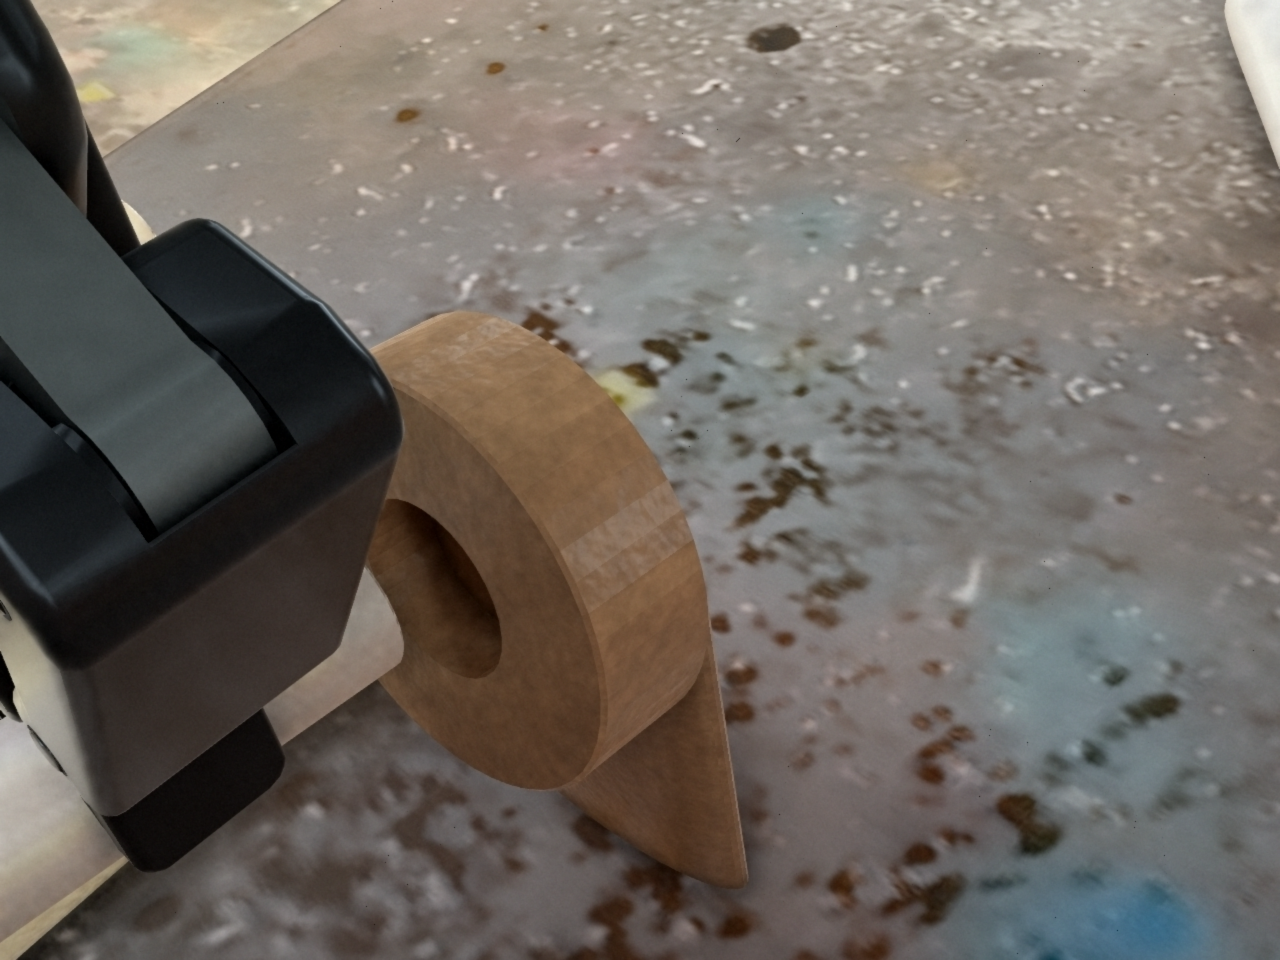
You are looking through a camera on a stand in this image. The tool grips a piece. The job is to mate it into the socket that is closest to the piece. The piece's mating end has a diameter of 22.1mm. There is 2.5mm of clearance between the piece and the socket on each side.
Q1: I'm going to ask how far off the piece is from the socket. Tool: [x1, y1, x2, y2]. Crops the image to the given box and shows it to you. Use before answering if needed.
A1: [0, 210, 750, 960]
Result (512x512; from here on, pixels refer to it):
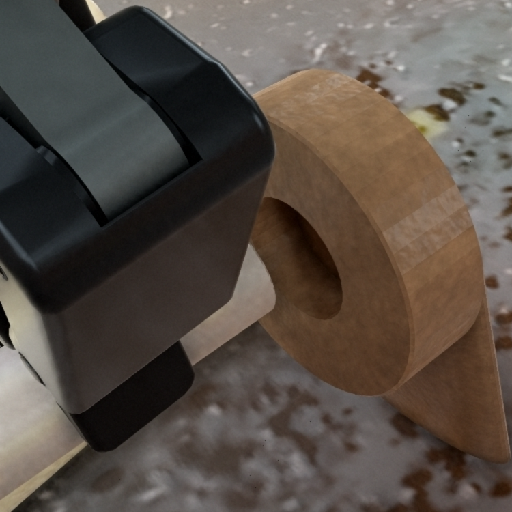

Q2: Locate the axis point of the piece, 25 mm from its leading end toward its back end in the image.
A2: (135, 333)

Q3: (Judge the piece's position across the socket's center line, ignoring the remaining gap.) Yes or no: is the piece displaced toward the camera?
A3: No

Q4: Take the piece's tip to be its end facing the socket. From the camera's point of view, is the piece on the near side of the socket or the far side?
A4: The far side.

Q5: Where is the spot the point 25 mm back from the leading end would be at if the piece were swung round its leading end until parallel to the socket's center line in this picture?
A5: (136, 329)

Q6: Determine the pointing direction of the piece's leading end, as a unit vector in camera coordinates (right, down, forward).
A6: [0.71, -0.49, 0.50]

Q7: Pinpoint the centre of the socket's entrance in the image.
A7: (294, 259)

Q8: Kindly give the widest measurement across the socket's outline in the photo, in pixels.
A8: 140

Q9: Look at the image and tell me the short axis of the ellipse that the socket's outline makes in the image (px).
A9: 64

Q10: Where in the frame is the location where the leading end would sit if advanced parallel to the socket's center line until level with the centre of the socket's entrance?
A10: (258, 253)

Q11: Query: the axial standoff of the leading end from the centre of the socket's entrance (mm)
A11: 4.1

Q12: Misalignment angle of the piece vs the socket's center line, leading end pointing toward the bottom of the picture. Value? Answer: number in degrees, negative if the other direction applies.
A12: -1.4

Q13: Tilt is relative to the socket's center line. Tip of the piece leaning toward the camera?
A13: Yes

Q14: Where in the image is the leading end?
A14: (242, 263)
